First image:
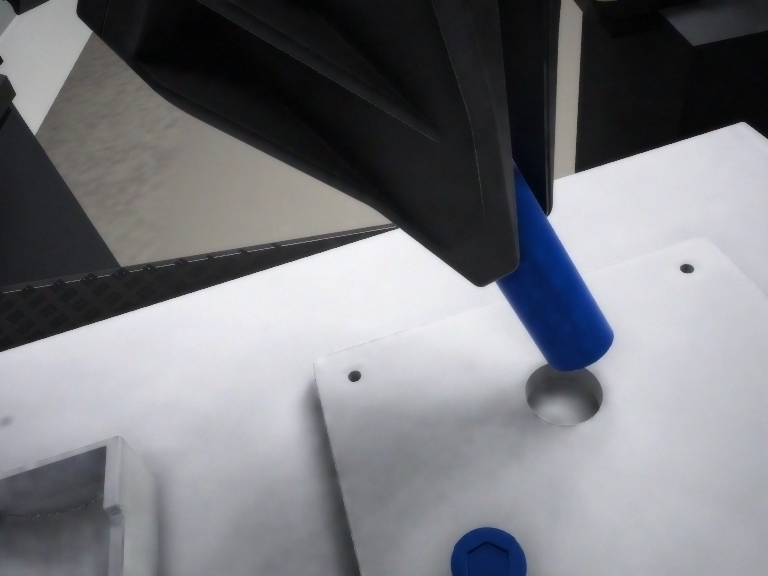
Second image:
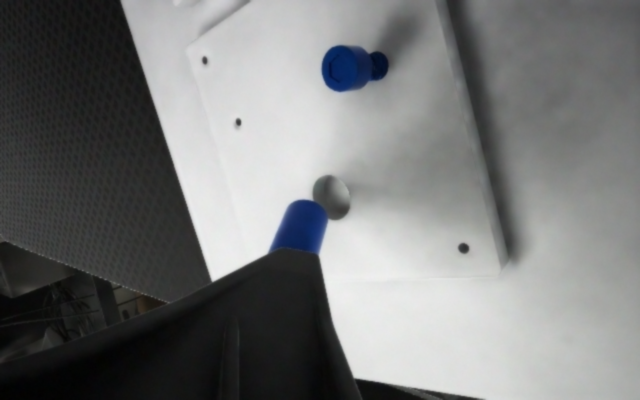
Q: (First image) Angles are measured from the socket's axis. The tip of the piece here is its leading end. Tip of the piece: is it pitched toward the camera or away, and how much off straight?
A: Toward, 12°
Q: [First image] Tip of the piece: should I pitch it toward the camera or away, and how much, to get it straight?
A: Away, 12°
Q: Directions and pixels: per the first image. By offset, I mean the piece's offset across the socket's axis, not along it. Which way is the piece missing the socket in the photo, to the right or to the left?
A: It's missing it to the right.
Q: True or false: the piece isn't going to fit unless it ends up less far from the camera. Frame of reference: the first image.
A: True
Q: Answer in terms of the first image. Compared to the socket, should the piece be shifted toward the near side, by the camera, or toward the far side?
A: Toward the near side, 6.1 mm.
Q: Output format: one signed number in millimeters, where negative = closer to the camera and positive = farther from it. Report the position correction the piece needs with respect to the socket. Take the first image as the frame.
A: -6.1
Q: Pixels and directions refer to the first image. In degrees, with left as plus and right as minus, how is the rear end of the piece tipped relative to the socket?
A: +28°
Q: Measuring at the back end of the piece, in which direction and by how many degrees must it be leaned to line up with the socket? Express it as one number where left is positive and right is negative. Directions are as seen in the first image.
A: -28°
